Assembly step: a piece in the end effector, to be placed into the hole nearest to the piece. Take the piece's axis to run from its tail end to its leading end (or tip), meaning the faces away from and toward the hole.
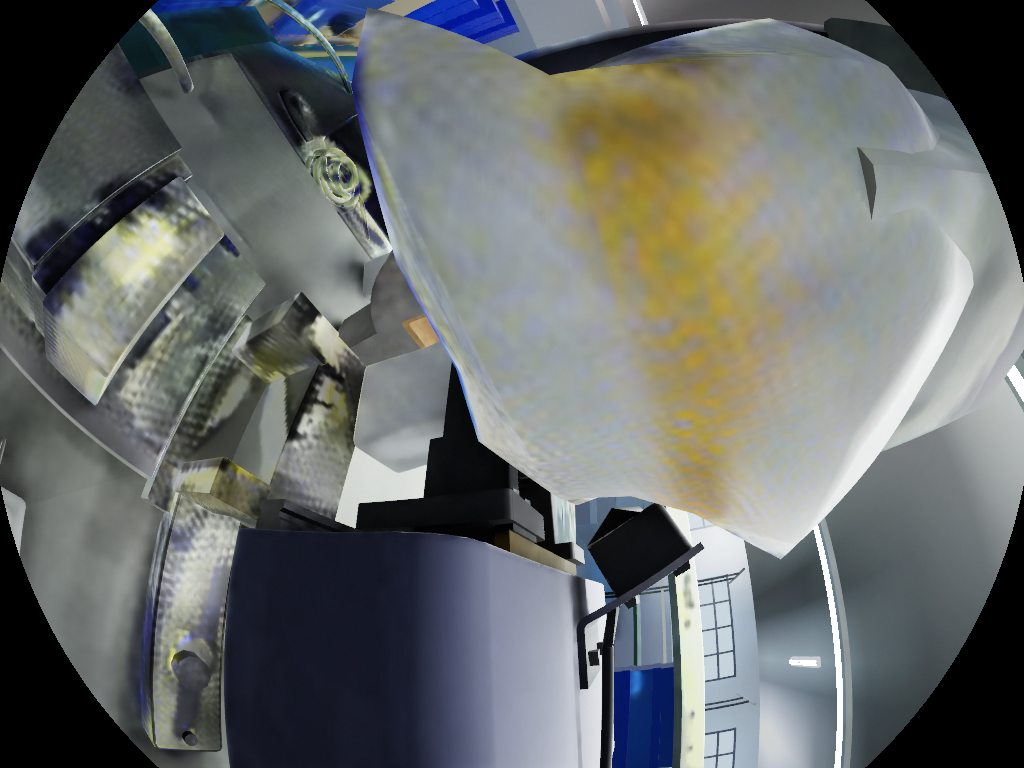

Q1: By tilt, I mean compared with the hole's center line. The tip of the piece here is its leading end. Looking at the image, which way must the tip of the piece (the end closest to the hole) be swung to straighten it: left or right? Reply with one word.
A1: right
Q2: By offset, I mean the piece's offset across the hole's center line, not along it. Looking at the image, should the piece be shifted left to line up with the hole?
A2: No
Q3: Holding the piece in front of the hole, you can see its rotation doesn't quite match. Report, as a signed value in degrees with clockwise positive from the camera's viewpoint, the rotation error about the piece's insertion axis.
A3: +3 degrees
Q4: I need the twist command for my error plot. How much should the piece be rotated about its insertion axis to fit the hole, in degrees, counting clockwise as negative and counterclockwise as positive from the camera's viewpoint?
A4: 3°
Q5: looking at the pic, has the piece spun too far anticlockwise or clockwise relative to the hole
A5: clockwise
